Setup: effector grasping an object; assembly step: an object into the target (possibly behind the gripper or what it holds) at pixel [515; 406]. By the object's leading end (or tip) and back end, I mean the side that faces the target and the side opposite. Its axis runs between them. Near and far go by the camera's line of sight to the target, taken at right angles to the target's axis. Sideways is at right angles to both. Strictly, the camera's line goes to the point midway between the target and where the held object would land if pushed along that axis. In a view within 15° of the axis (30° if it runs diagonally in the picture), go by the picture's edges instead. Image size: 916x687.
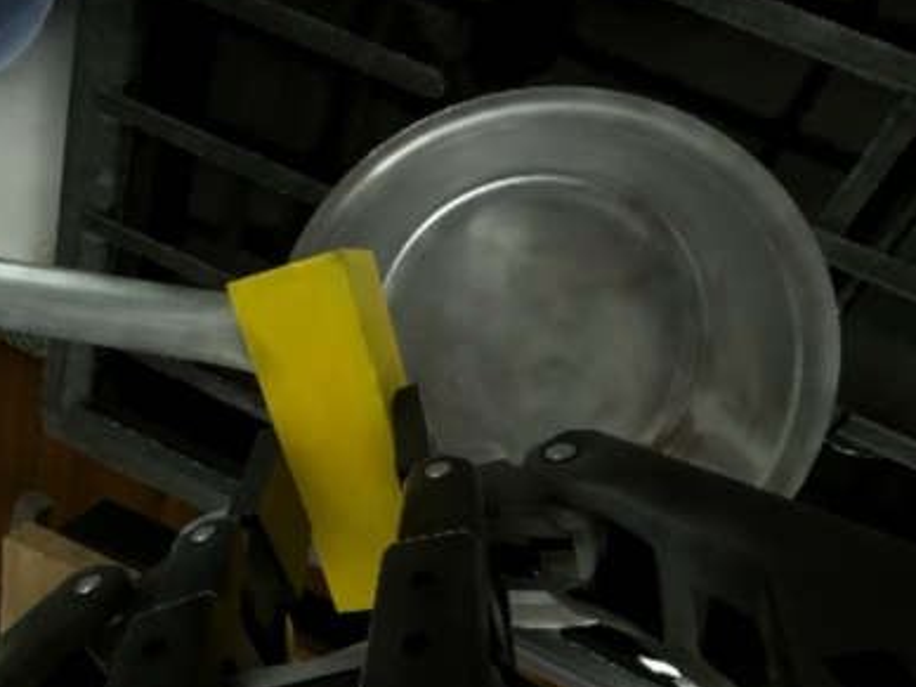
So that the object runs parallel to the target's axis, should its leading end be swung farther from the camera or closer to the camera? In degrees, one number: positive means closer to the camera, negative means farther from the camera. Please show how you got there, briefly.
If it were straight, the object would be seen about 25° from end-on
It's seen about 22° from end-on
Its back end leans 25 - 22 = 3° closer to the camera, so its leading end points farther from the camera
So: 3
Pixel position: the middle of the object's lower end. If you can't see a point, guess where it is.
[367, 419]
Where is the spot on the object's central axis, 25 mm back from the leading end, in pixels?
[340, 451]
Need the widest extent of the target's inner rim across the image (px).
544 px
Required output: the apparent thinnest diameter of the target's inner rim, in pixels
507 px
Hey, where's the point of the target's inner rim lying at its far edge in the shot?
[416, 591]
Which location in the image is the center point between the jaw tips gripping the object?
[352, 448]
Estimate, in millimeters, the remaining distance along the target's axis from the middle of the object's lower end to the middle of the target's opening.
24.6 mm
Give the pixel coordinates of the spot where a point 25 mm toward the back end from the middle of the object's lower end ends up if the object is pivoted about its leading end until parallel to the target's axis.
[336, 456]
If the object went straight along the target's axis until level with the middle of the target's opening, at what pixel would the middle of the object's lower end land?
[389, 393]
